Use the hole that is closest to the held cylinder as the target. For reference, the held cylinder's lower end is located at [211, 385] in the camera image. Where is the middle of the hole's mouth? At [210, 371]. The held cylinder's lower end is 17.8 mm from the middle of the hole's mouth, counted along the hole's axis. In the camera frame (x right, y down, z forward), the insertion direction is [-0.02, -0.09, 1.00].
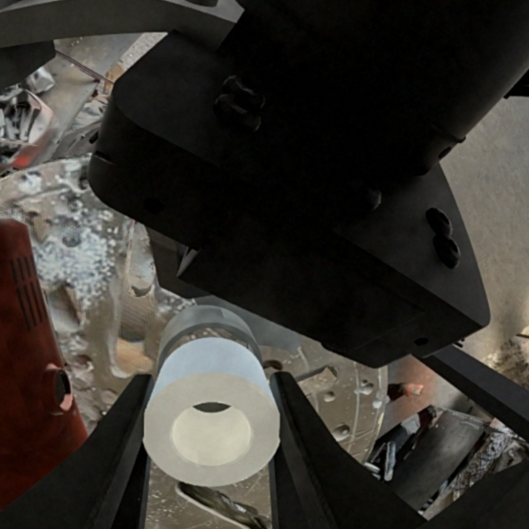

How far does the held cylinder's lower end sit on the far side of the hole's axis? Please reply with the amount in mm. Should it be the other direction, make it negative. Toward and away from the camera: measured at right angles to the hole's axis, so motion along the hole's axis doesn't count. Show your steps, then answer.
Leading end at [211, 385], hole at [210, 371]
Gap along the axis ≈ 17.8 mm
Pushed straight in, it lands at [208, 362]
Its miss has a component of 8.9 px towards the camera
Scale that way ≈ 2.34 px/mm
Offset = 8.9 / 2.34 = 3.8 mm
So: -3.8
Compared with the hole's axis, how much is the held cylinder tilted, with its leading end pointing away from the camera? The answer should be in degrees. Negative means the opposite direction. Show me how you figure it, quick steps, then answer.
If it were straight, the held cylinder would be seen about 30° from end-on
It's seen about 24° from end-on
Its back end leans 30 - 24 = 6° towards the camera, so its leading end points away from the camera
So: 6
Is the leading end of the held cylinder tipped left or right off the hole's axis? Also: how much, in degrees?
Right, 3°
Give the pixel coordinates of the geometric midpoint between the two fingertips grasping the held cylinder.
[211, 386]
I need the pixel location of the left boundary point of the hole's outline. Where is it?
[163, 377]
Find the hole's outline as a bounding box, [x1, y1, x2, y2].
[163, 327, 256, 408]
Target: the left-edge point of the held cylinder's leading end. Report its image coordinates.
[159, 391]
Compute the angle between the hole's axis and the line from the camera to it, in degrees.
28°
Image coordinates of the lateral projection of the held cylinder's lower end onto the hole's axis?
[214, 395]
